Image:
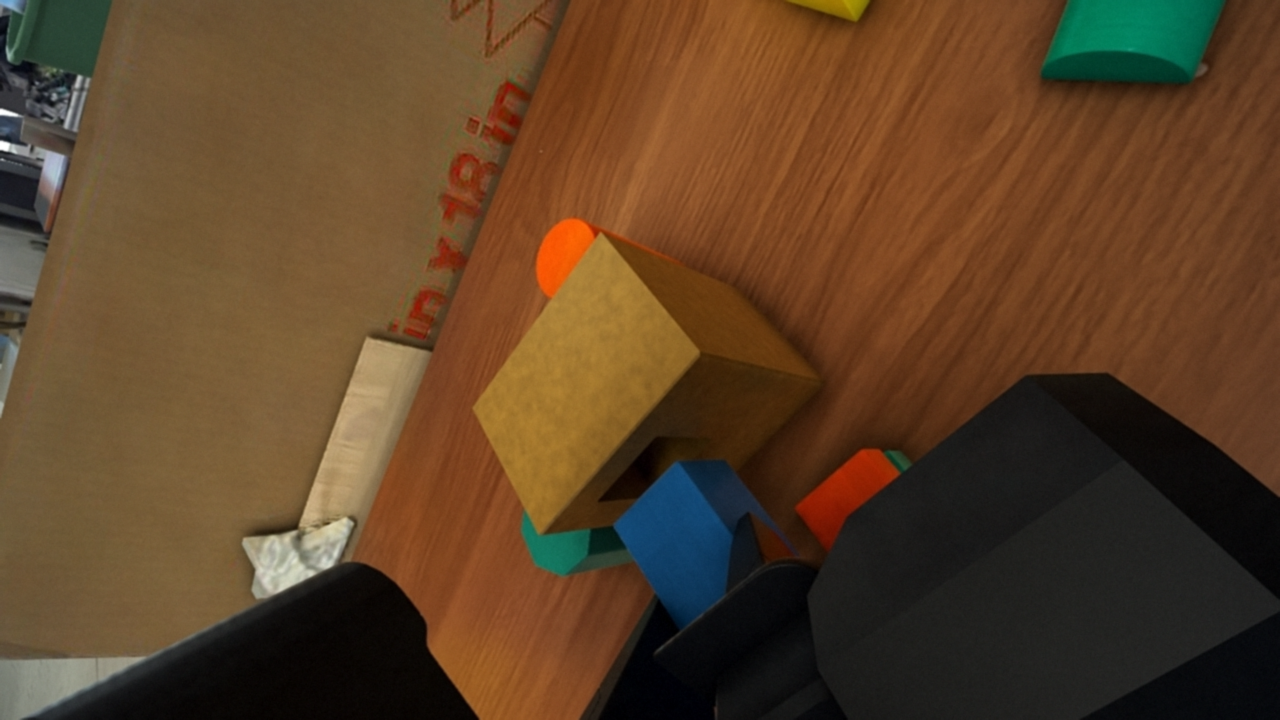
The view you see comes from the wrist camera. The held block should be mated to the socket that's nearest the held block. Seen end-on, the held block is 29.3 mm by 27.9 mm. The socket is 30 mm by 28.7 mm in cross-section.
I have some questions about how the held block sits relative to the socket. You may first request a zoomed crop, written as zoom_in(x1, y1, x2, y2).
zoom_in(490, 380, 740, 630)
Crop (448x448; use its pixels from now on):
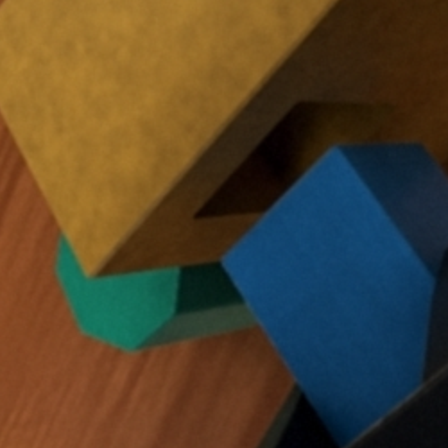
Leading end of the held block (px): (323, 197)
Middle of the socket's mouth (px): (299, 159)
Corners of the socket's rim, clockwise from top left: (297, 100), (400, 104), (300, 209), (190, 218)
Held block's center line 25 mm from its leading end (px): (415, 327)
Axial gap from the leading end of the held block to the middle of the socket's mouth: 9 mm
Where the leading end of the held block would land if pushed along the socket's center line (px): (295, 156)
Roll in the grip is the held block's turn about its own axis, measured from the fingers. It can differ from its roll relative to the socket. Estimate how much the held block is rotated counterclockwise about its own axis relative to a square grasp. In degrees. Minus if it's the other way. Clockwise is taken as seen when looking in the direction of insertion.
-1.4
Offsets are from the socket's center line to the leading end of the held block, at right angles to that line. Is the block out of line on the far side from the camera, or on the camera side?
On the camera side, 2 mm.
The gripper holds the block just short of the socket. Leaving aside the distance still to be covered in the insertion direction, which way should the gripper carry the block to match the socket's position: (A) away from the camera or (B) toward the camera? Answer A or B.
A
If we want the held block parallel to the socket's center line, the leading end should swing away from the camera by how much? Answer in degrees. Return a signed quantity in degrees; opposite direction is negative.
2.9
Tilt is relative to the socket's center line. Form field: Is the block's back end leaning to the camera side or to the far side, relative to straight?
The back end leans 2.9° to the far side.
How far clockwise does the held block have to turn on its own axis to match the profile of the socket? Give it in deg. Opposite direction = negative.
-3.1
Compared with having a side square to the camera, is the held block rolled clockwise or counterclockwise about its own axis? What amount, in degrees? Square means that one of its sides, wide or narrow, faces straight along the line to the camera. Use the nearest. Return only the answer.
Counterclockwise, 26.6 degrees
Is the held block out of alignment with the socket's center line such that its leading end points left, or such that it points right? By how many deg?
Left, 1.2 degrees
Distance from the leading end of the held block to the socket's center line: 2 mm
